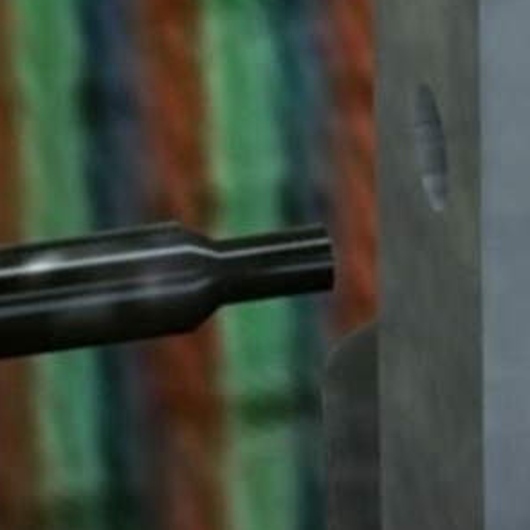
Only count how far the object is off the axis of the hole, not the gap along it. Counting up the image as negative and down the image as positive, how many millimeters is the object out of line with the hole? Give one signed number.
+8.5 mm
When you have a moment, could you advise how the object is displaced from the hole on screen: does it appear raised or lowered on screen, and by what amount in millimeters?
Lowered, 8.5 mm
